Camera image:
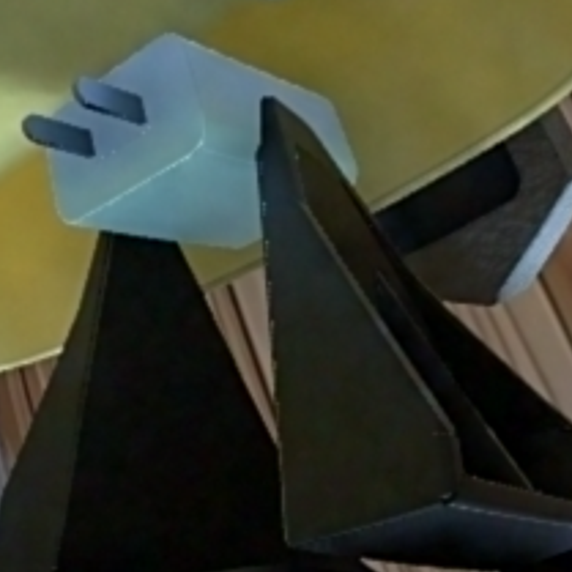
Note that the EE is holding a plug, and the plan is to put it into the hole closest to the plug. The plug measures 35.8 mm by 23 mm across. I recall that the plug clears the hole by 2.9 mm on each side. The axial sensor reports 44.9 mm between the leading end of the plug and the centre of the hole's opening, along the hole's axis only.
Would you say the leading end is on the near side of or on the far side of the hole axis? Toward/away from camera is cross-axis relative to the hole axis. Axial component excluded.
far side

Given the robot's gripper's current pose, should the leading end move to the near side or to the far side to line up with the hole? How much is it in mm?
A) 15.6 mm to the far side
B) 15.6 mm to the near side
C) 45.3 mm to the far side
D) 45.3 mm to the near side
B

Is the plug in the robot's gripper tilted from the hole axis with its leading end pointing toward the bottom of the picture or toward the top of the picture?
down

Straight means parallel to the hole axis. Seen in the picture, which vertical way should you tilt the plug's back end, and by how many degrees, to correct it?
Down, 8.1°

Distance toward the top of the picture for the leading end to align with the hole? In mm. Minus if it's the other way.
-3.0

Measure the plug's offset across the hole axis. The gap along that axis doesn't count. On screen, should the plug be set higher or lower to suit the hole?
lower

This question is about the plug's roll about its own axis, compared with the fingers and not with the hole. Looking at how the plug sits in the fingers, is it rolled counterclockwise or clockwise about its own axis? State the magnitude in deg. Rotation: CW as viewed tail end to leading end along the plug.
0.2° clockwise

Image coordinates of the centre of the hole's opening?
(433, 180)

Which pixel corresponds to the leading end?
(277, 174)

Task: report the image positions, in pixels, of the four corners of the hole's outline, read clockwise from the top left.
(347, 168), (476, 89), (528, 190), (389, 264)

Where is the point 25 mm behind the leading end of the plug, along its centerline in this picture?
(202, 155)

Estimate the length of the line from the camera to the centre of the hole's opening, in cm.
19.7 cm

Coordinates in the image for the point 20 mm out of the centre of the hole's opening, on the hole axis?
(397, 182)

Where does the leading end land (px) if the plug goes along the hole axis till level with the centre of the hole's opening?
(378, 171)

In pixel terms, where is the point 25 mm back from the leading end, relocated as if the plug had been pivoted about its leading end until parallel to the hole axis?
(199, 173)
